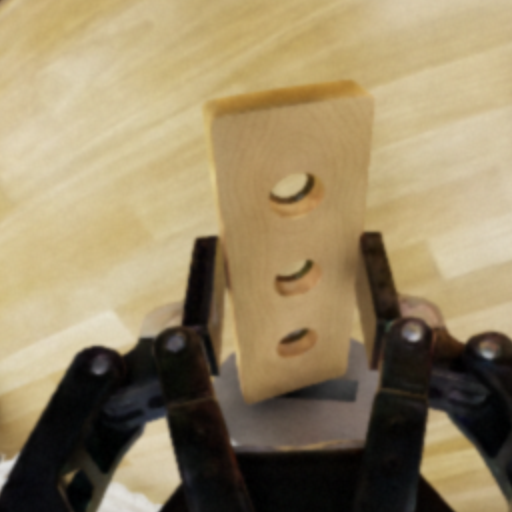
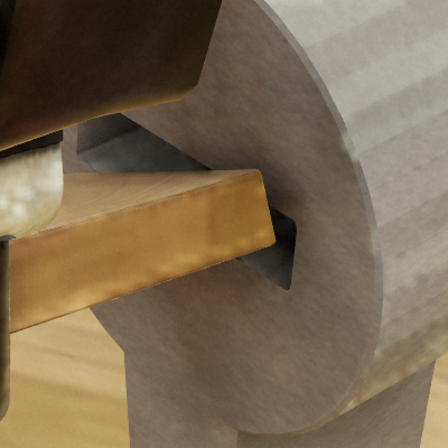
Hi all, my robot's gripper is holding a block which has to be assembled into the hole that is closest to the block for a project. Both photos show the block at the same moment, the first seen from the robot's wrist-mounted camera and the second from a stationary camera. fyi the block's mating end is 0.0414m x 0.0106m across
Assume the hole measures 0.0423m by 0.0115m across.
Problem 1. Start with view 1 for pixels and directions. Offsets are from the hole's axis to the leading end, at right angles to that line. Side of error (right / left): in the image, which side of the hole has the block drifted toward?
Left
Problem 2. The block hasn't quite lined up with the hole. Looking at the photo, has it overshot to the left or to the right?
It has overshot to the left.
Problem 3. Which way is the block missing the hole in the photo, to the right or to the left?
It's missing it to the left.
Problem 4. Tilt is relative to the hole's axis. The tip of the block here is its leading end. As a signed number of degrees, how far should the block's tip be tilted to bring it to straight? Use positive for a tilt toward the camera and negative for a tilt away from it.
+8°
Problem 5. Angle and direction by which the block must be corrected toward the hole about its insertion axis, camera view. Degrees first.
27° clockwise
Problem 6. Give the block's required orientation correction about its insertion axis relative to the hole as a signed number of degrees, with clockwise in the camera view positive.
27°
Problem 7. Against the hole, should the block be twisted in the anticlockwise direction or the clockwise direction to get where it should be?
clockwise
